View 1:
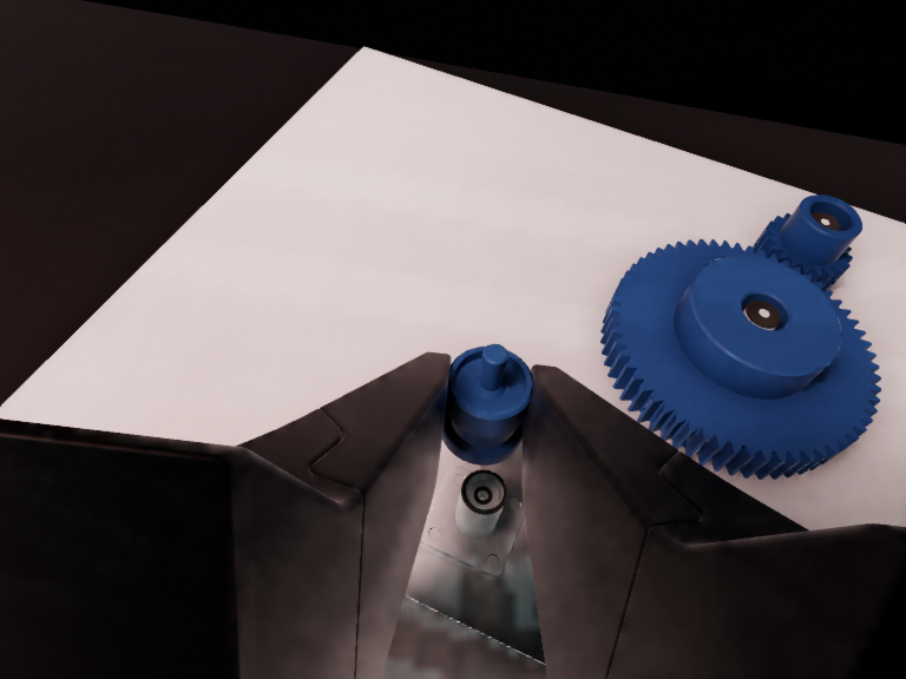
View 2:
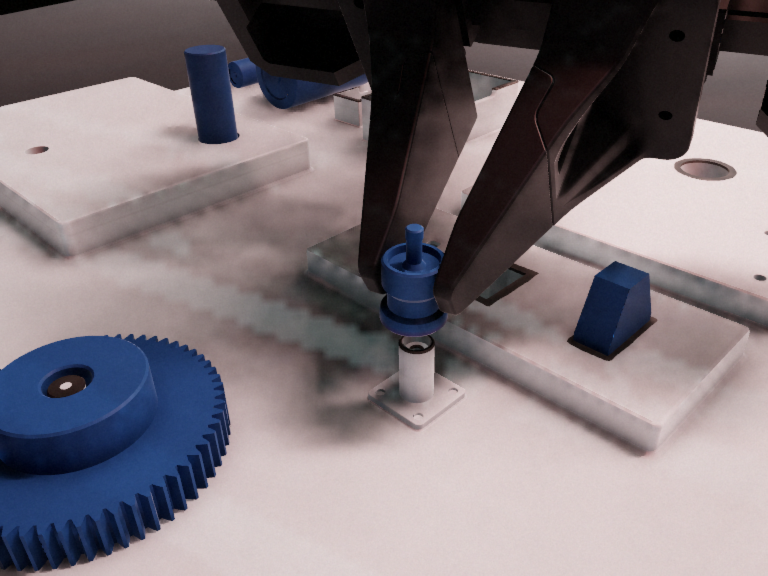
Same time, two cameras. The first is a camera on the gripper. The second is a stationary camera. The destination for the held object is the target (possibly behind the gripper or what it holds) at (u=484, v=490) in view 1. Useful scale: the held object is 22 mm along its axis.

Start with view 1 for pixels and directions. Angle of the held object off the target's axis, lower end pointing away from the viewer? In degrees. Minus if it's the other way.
-1.9
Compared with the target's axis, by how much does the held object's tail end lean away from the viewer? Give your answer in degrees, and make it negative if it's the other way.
+1.9
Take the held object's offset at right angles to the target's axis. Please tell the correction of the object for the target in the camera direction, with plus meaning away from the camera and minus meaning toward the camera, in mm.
-6.1 mm
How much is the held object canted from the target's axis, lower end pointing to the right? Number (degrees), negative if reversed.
+2.1
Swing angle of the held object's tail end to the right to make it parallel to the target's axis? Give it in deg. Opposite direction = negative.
+2.1
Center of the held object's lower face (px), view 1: (481, 427)
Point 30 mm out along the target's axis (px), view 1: (510, 413)
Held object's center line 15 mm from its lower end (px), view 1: (490, 379)
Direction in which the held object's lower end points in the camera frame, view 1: [-0.05, 0.60, 0.80]
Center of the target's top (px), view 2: (416, 341)
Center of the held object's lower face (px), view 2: (413, 317)
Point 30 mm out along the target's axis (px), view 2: (416, 224)
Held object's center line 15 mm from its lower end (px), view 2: (414, 257)
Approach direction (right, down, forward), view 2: [0.03, 0.85, 0.53]
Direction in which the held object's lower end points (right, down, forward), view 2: [0.02, 0.82, 0.57]
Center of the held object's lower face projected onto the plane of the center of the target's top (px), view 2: (413, 360)
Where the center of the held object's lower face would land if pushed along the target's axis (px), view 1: (474, 455)
